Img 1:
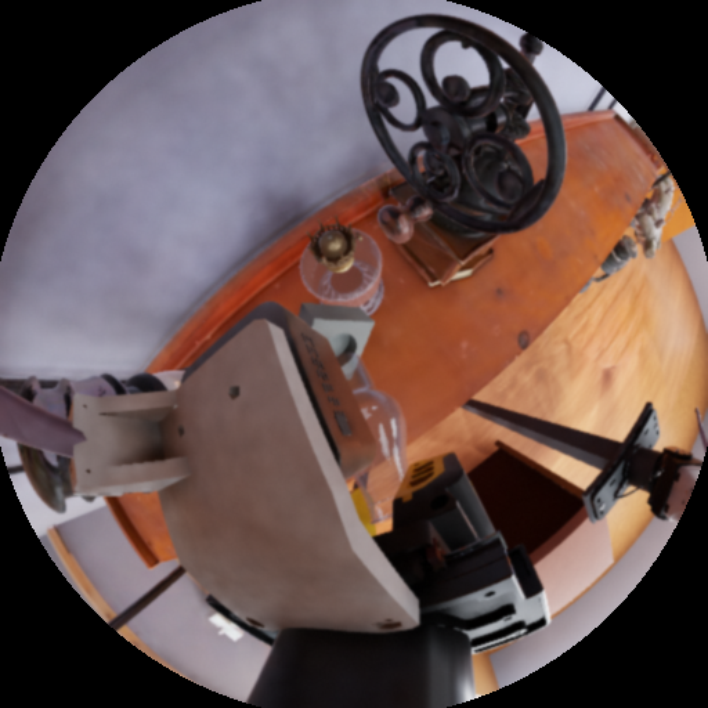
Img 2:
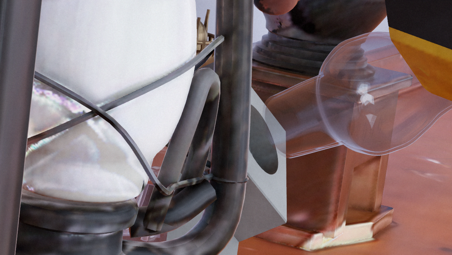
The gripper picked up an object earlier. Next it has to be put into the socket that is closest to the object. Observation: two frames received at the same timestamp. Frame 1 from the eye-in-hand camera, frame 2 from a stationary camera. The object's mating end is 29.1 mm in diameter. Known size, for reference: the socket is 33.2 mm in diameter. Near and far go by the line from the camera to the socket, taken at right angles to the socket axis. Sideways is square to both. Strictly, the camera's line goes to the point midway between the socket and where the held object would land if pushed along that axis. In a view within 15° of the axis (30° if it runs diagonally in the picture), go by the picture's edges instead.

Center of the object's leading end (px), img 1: (343, 364)
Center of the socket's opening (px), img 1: (337, 352)
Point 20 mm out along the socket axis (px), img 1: (350, 369)
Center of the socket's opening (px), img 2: (258, 138)
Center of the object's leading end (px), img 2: (282, 126)
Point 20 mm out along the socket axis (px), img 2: (299, 121)
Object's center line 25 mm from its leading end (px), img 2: (329, 110)
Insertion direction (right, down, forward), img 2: [-0.86, 0.37, 0.36]
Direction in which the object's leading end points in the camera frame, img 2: [-0.76, 0.28, 0.59]
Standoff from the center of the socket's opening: 12.8 mm
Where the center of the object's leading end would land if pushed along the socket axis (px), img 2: (256, 137)
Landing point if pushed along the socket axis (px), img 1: (334, 354)
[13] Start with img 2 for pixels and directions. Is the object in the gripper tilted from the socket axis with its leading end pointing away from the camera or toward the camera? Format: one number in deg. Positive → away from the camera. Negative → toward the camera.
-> 15
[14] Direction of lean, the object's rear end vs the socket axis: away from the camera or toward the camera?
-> Toward
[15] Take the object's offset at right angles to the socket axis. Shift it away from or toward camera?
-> Away
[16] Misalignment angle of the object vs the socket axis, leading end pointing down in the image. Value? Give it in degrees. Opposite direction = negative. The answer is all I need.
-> -3
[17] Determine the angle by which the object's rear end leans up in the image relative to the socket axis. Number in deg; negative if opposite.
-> -3
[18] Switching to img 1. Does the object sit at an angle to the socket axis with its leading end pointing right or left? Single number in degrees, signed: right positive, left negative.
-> 15
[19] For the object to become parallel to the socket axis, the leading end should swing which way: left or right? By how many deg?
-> 15 degrees left
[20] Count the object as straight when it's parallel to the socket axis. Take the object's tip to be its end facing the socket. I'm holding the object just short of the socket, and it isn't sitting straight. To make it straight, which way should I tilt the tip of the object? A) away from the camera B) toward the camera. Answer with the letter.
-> A
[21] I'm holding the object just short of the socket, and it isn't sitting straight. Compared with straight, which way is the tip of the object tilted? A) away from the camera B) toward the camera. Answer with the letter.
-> B
